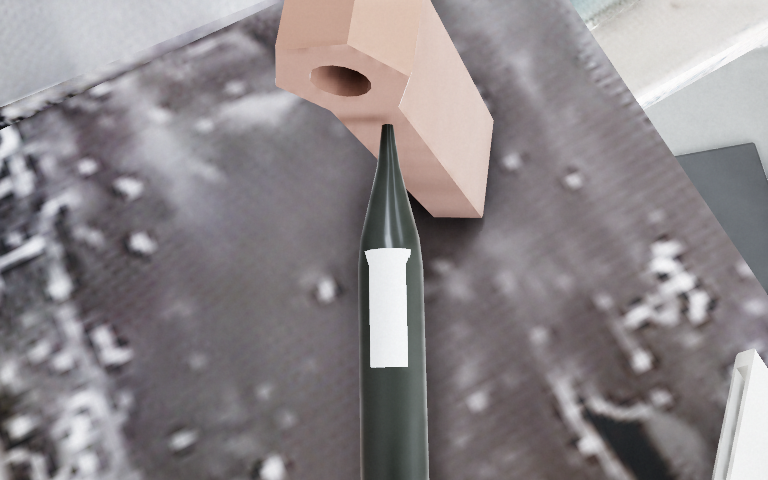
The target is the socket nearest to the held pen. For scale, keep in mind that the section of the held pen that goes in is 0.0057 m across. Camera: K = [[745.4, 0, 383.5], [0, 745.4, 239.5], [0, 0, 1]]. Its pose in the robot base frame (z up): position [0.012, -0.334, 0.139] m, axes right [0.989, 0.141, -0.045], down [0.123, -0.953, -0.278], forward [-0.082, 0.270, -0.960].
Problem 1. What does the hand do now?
Tilt the held pen's tail end 10 degrees left and 5 degrees toward the camera, pivoting on its leading end. Move the held pen 7.2 mm left and 7.9 mm toward the camera. Then guide it straight in.
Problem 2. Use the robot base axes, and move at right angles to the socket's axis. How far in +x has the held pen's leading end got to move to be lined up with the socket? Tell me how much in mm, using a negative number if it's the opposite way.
-6.0
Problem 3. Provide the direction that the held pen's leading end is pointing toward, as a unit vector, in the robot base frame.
[-0.15, 0.98, 0.10]
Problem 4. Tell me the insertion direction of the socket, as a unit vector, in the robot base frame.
[0.00, 1.00, 0.00]
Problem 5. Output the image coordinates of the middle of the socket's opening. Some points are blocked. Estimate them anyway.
x=340, y=81
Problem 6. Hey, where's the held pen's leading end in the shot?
x=387, y=125
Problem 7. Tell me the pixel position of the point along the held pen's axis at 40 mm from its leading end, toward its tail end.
x=393, y=422
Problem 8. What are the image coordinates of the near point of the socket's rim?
x=341, y=66
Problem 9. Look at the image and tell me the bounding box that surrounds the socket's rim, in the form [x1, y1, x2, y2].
[308, 65, 371, 96]
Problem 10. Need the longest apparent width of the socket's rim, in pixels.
64 px
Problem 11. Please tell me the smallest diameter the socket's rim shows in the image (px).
29 px
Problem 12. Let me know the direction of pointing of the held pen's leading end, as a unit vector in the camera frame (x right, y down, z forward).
[-0.02, -0.98, 0.18]
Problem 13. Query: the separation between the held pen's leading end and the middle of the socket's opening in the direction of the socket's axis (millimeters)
1.4 mm
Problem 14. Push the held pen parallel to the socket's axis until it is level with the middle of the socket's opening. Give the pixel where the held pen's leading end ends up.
x=388, y=116
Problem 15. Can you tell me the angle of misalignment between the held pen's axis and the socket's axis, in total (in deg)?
11 degrees
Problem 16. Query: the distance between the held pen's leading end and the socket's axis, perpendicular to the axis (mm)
10.6 mm
